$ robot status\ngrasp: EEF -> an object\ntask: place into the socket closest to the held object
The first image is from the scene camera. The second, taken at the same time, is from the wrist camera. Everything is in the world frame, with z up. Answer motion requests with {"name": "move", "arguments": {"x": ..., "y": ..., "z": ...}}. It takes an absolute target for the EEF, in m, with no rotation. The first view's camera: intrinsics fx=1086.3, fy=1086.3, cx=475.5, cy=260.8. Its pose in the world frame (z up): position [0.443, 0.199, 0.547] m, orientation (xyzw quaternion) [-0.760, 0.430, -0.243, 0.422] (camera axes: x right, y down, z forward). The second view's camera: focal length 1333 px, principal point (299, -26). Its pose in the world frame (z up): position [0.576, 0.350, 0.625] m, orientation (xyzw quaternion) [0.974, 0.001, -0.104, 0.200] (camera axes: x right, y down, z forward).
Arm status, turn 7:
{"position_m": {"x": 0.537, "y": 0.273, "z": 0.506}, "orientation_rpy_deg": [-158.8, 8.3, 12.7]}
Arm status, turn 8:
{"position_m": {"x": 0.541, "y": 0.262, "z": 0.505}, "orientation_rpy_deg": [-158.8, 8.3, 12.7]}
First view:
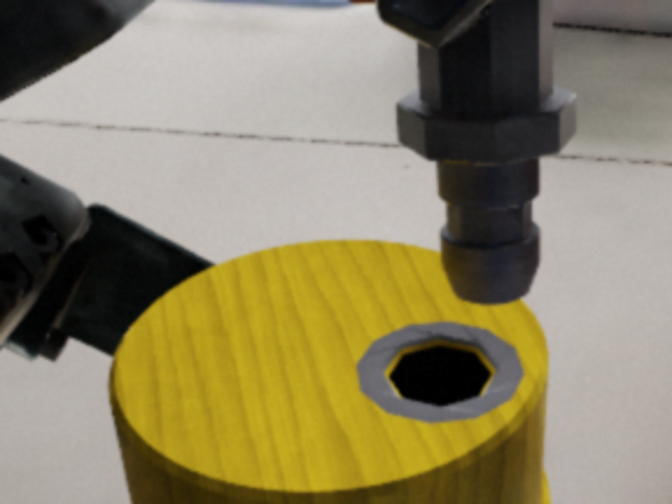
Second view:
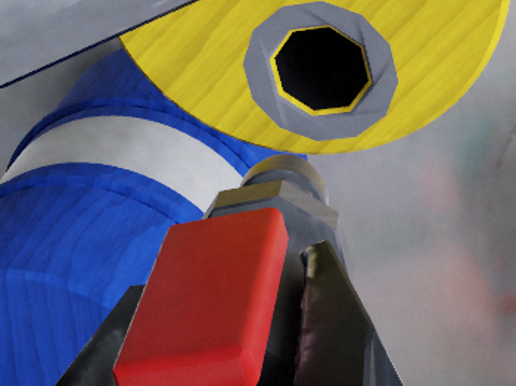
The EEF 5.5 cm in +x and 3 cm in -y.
{"name": "move", "arguments": {"x": 0.596, "y": 0.232, "z": 0.505}}
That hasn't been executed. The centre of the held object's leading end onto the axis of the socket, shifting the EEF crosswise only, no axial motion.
{"name": "move", "arguments": {"x": 0.543, "y": 0.271, "z": 0.505}}
